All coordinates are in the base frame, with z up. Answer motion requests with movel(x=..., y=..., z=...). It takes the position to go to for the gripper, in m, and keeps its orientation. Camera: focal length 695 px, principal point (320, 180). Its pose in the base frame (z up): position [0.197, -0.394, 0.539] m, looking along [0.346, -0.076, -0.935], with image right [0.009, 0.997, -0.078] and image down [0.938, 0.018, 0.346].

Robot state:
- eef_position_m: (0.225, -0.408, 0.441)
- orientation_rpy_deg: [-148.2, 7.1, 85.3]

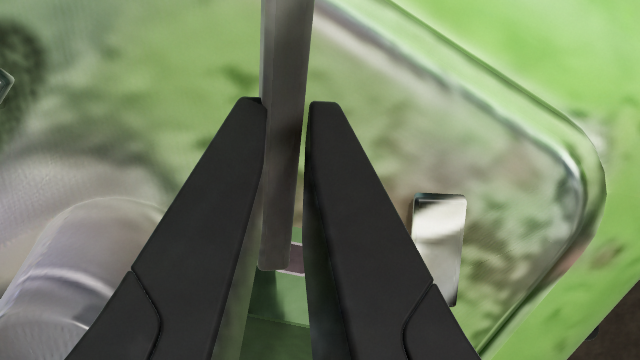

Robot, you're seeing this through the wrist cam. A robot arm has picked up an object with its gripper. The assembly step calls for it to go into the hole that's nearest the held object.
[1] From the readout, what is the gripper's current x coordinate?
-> 0.225 m
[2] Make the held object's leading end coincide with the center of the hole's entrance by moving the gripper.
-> movel(x=0.230, y=-0.405, z=0.431)
